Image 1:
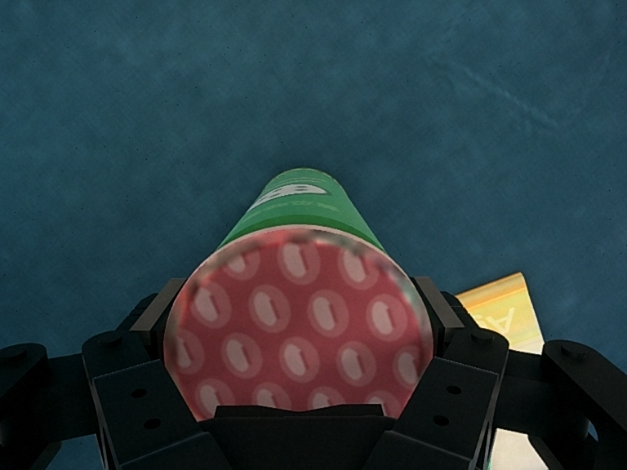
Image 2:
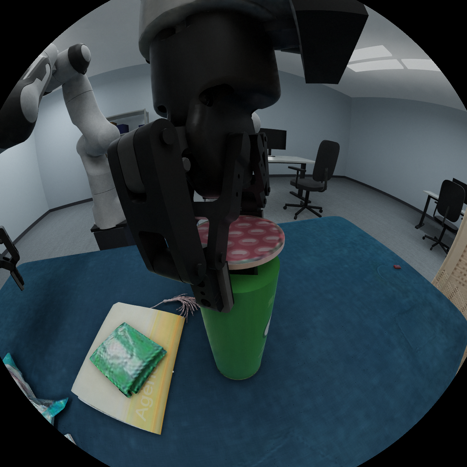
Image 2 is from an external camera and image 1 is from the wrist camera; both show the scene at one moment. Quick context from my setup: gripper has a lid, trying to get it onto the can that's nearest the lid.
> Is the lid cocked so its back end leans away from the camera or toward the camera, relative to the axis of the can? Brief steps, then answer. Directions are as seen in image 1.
Leading end at (299, 352)
10 mm back along its center line: (299, 371)
If it were straight, that would be at (299, 369)
The difference has a component of 2.6 px away from the camera
At about 3.8 px/mm, that's 2.6 / 3.8 = 0.7 mm
Its back end leans asin(0.7 / 10) = 4° that way, so its leading end points toward the camera
=> Away
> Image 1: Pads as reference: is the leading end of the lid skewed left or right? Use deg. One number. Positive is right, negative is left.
0
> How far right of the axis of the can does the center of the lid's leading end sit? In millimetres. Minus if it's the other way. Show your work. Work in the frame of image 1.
Leading end at (299, 352), can at (300, 324)
Gap along the axis ≈ 18.5 mm
Pushed straight on, it lands at (299, 326)
Its miss has a component of 0.8 px left
Scale that way ≈ 3.26 px/mm
Offset = 0.8 / 3.26 = 0.2 mm
=> -0.2
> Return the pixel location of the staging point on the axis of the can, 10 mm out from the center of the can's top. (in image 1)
(300, 337)
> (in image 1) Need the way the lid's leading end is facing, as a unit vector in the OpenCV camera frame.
[-0.02, -0.24, 0.97]
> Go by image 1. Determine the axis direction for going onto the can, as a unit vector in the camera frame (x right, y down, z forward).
[-0.03, -0.17, 0.98]
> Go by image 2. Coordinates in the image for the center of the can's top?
(235, 259)
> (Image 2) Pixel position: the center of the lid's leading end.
(235, 238)
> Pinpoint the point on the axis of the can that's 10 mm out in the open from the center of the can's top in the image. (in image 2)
(235, 248)
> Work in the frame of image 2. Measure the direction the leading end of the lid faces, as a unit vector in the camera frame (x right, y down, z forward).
[0.06, 0.88, 0.47]
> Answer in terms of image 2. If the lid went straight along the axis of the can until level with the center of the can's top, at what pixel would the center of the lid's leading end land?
(234, 259)
